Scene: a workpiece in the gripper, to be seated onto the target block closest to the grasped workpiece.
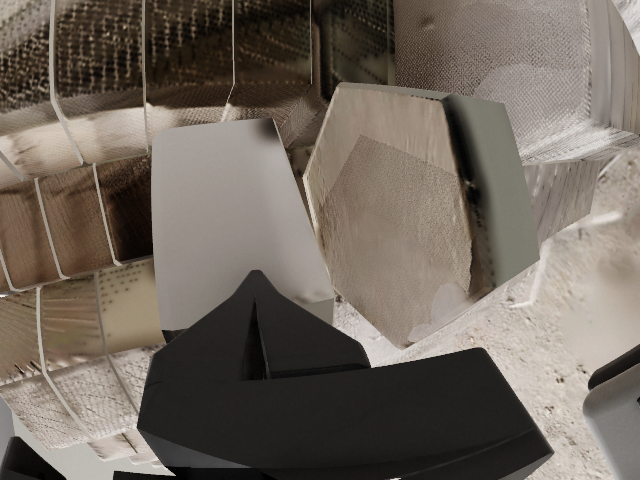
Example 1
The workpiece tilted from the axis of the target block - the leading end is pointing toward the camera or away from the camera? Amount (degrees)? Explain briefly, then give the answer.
If it were straight, the workpiece would be seen about 71° from end-on
It's seen about 79° from end-on
Its back end leans 79 - 71 = 8° away from the camera, so its leading end points toward the camera
=> toward, 8°
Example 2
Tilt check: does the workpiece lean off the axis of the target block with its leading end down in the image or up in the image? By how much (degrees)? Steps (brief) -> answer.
Leading end at (280, 275)
50 mm back along its center line: (213, 287)
If it were straight, that would be at (215, 292)
The difference has a component of 4.8 px up in the image
At about 1.42 px/mm, that's 4.8 / 1.42 = 3.4 mm
Its back end leans asin(3.4 / 50) = 4° that way, so its leading end points down in the image
=> down, 4°
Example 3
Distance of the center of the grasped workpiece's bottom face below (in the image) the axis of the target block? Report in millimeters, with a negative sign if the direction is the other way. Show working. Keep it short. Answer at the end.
Leading end at (280, 275), target block at (368, 216)
Gap along the axis ≈ 71.4 mm
Pushed straight on, it lands at (358, 253)
Its miss has a component of 33.4 px down in the image
Scale that way ≈ 1.25 px/mm
Offset = 33.4 / 1.25 = 26.7 mm
=> 26.7
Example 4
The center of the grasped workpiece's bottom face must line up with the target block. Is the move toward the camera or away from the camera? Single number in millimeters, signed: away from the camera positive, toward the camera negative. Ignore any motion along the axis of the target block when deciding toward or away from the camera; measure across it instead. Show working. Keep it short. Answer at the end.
Leading end at (280, 275), target block at (368, 216)
Gap along the axis ≈ 71.4 mm
Pushed straight on, it lands at (358, 253)
Its miss has a component of 19.4 px away from the camera
Scale that way ≈ 0.71 px/mm
Offset = 19.4 / 0.71 = 27.3 mm
=> -27.3
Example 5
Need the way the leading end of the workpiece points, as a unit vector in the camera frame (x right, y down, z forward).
[0.93, -0.16, 0.32]
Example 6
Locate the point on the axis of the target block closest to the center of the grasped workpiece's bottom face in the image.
(283, 235)
